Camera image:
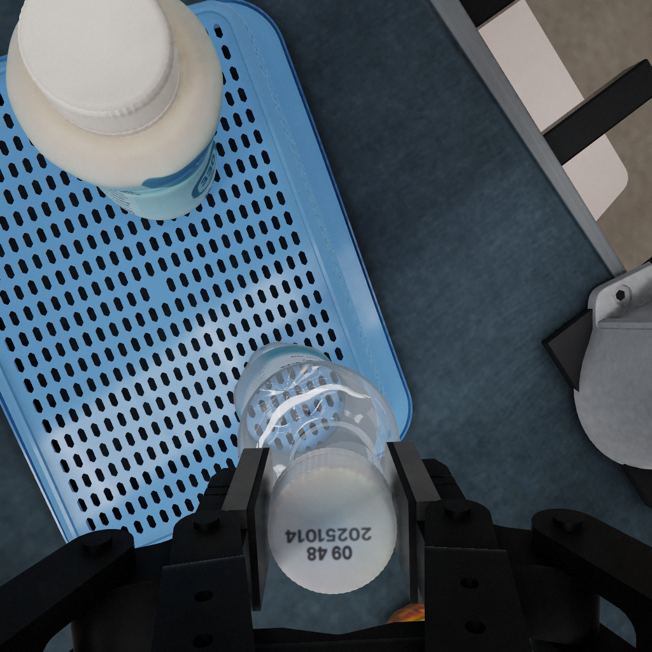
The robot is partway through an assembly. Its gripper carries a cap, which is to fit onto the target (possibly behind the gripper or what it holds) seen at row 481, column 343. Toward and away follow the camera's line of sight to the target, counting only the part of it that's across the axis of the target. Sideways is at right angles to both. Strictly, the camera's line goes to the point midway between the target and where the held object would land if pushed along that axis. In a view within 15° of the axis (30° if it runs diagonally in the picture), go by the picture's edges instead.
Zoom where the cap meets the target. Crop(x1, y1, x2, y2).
crop(210, 410, 450, 650)
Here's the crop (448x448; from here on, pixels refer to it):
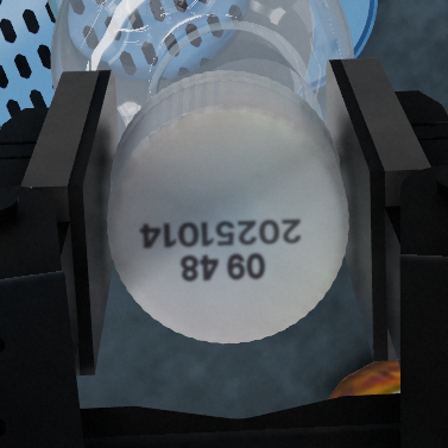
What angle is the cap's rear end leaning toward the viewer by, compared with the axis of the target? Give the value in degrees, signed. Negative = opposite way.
6
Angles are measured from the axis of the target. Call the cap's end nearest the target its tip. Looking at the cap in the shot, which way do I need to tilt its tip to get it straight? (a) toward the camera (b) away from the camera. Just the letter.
a
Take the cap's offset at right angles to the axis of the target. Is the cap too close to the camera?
Yes.
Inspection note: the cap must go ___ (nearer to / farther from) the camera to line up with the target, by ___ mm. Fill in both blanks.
Farther from, 9 mm
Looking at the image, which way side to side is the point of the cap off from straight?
Right
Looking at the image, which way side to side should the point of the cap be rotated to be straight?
Left
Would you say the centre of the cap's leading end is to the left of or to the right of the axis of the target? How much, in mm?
6 mm left
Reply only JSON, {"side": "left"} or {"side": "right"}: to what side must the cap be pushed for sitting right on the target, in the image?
{"side": "right"}
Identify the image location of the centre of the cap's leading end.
(226, 184)
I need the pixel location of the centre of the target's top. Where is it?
(249, 134)
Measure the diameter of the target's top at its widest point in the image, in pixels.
156
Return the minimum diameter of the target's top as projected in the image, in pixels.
145
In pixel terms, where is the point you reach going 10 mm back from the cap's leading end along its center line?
(227, 212)
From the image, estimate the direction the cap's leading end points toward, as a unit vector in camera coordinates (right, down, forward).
[0.00, -0.04, 1.00]
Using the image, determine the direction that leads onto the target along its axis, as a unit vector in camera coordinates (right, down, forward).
[-0.18, -0.07, 0.98]
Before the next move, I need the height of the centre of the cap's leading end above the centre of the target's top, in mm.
33
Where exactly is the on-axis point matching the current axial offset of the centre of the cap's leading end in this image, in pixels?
(300, 214)
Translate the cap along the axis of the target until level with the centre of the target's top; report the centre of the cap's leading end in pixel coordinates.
(188, 108)
